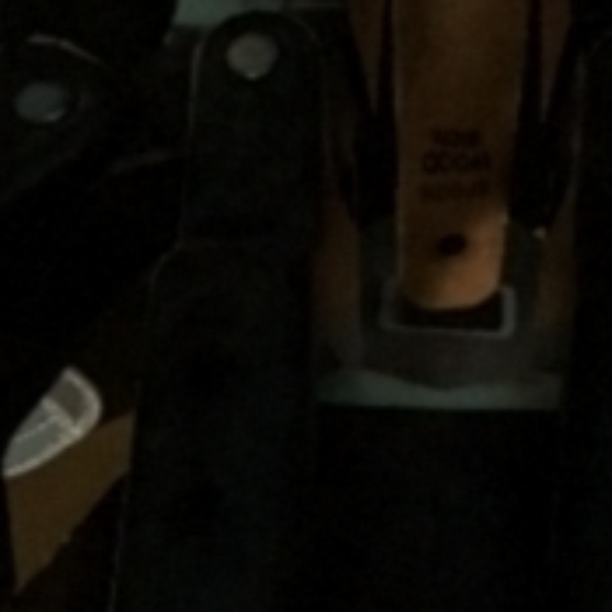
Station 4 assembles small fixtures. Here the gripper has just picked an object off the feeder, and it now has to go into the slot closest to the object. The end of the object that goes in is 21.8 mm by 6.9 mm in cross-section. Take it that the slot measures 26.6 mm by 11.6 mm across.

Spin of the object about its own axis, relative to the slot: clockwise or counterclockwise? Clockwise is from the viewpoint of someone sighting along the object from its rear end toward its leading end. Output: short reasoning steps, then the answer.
Across its leading end, its midline runs from (418, 302) to (476, 297)
Matched to the slot, that would run from (418, 297) to (477, 301)
So it's rolled about 12° counterclockwise
Answer: counterclockwise
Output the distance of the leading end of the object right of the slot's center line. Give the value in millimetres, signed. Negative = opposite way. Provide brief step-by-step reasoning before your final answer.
Leading end at (448, 299), slot at (447, 306)
Gap along the axis ≈ 3.5 mm
Pushed straight in, it lands at (447, 306)
Its miss has a component of 0.1 px left
Scale that way ≈ 4.26 px/mm
Offset = 0.1 / 4.26 = 0.0 mm
Answer: 0.0
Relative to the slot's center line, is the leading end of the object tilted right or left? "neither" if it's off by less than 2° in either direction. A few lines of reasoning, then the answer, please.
Leading end at (448, 299)
50 mm back along its center line: (456, 117)
If it were straight, that would be at (452, 156)
The difference has a component of 2.6 px right
At about 5.77 px/mm, that's 2.6 / 5.77 = 0.5 mm
Its rear end leans asin(0.5 / 50) = 1° that way, so its leading end points left
Answer: neither
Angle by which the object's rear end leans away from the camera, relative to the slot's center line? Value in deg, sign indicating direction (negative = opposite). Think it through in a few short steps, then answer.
If it were straight, the object would be seen about 29° from end-on
It's seen about 40° from end-on
Its rear end leans 40 - 29 = 11° away from the camera, so its leading end points towards the camera
Answer: 11
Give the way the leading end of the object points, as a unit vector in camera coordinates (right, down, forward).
[-0.05, 0.72, 0.69]
